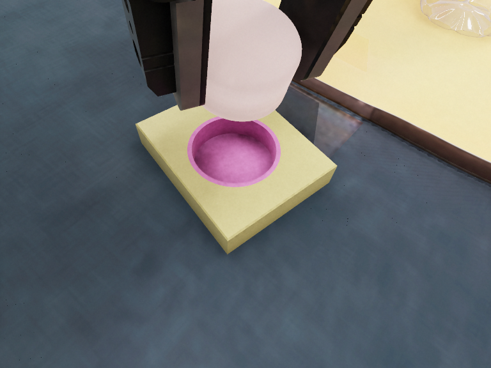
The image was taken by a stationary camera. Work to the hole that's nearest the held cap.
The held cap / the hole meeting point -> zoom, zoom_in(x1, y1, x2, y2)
zoom_in(120, 0, 360, 240)
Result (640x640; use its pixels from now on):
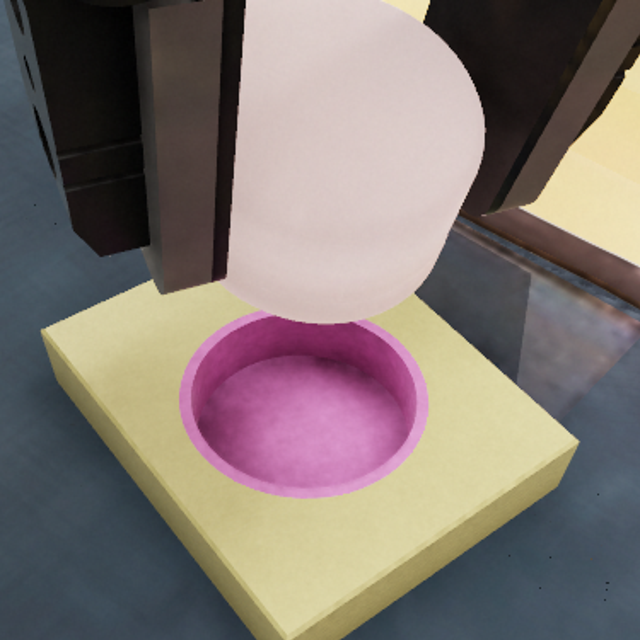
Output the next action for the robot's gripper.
Swing the held cap's top 7 deg left and 14 deg away from the camera, pivoting on its lower end. Then guide it straight in.
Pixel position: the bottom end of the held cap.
[313, 206]
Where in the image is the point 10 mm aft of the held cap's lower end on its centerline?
[327, 147]
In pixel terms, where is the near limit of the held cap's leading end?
[304, 323]
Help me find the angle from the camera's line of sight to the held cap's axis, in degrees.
38
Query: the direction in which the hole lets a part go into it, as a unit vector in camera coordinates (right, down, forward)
[-0.06, 0.55, 0.83]
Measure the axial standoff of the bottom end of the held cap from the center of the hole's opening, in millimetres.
35
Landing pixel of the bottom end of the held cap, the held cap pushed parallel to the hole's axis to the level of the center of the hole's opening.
[305, 392]
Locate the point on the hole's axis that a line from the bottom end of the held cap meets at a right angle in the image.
[312, 208]
